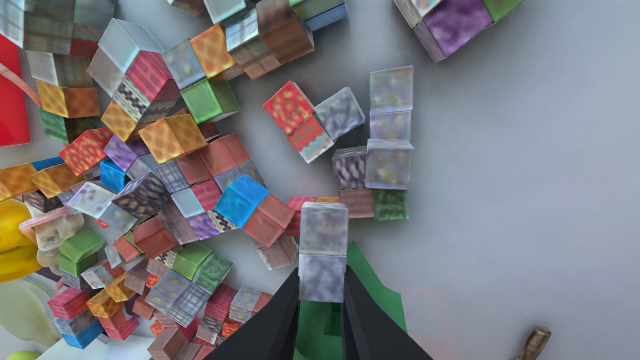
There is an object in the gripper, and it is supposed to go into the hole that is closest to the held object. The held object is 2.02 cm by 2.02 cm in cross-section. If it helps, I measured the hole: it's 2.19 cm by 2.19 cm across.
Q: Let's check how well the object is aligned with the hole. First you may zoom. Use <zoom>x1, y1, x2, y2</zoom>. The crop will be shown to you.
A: <zoom>180, 100, 440, 360</zoom>
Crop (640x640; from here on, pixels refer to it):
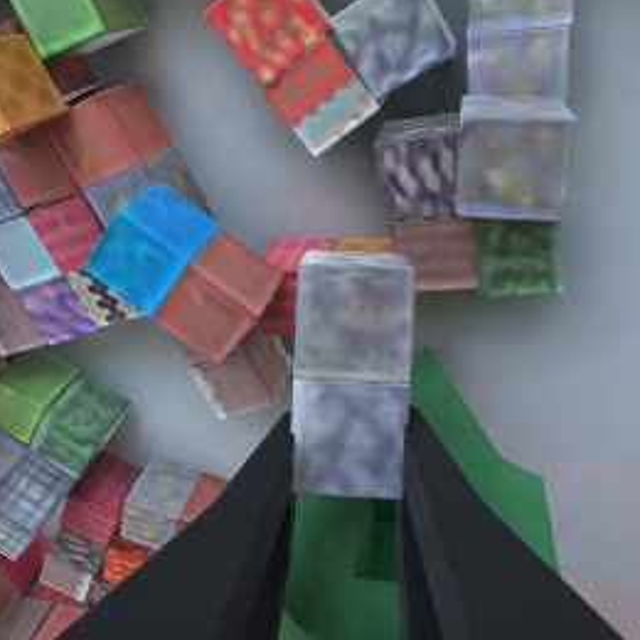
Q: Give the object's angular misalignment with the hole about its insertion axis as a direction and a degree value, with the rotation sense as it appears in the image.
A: anticlockwise 10 deg
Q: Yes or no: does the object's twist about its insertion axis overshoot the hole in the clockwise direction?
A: No
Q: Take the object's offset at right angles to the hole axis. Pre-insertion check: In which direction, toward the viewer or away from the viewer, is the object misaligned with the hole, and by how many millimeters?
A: Toward the viewer, 1.0 mm
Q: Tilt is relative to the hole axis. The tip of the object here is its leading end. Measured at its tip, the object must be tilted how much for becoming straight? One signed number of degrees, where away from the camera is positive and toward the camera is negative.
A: +20°
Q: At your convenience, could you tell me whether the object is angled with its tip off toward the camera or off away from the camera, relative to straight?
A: Toward
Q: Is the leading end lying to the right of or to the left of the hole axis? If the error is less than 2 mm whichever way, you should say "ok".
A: left
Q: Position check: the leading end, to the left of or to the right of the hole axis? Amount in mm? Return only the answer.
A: left, 11.8 mm
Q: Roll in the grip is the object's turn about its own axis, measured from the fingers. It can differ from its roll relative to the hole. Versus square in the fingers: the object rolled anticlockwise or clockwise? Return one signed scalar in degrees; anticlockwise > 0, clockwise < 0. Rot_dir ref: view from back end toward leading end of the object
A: 1
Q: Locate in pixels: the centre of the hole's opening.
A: (414, 529)
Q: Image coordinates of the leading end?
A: (346, 469)
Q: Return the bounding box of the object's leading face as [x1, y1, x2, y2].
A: [287, 442, 405, 501]
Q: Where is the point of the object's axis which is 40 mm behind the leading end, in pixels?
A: (356, 258)
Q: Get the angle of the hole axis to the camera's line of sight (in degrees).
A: 38°
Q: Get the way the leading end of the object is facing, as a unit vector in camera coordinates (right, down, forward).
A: [-0.04, 1.00, 0.02]
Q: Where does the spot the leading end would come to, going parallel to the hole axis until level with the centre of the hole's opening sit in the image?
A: (357, 541)
